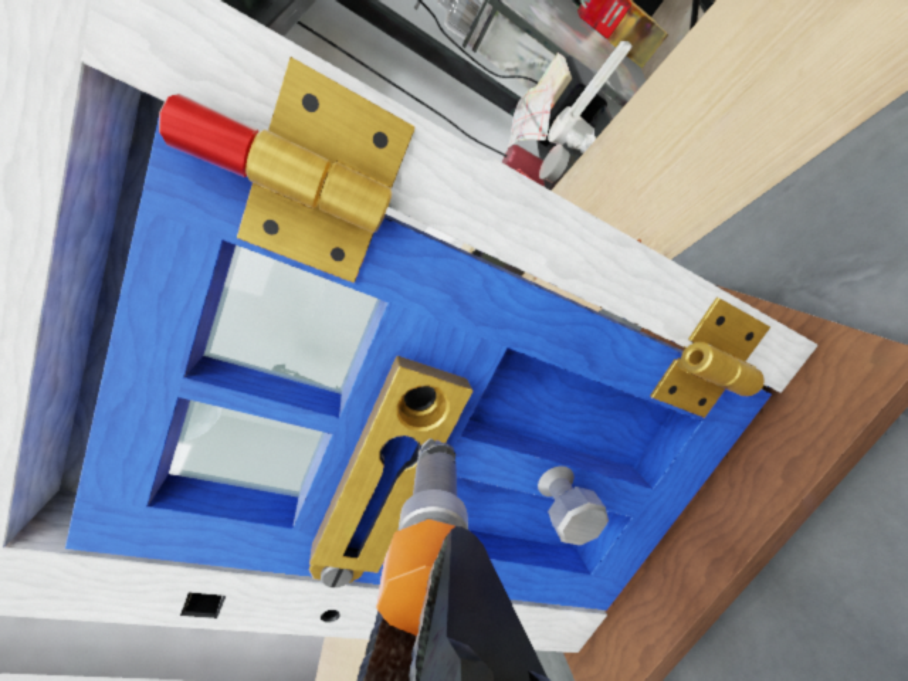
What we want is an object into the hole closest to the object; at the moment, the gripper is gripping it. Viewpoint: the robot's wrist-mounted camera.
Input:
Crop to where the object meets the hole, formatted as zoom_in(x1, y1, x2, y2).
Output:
zoom_in(310, 310, 550, 550)
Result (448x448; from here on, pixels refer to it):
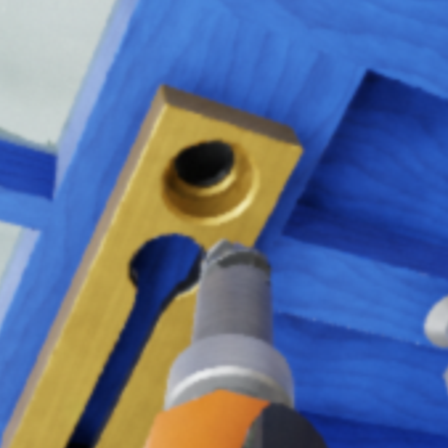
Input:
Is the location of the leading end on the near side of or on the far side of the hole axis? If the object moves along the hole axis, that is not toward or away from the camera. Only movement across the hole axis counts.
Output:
Far side
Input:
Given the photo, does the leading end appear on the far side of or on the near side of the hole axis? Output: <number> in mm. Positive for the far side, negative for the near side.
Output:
3
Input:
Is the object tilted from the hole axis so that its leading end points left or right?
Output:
Right
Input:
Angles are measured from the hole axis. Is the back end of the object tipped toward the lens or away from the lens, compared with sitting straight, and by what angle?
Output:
Toward the lens, 5°
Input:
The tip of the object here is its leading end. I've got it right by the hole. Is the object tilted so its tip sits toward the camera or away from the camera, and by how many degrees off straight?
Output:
Tip away from the camera, 5°
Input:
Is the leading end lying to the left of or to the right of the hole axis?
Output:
Right
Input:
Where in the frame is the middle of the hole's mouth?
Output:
(210, 182)
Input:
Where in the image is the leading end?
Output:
(237, 246)
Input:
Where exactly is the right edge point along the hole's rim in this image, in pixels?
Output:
(253, 169)
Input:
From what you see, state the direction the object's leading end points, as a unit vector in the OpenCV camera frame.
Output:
[-0.01, -0.34, 0.94]
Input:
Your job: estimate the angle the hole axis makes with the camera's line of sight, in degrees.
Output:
33°
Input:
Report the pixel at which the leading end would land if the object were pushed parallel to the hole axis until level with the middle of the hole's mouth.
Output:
(220, 190)
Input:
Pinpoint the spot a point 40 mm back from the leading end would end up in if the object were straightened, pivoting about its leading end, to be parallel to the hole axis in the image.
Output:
(292, 438)
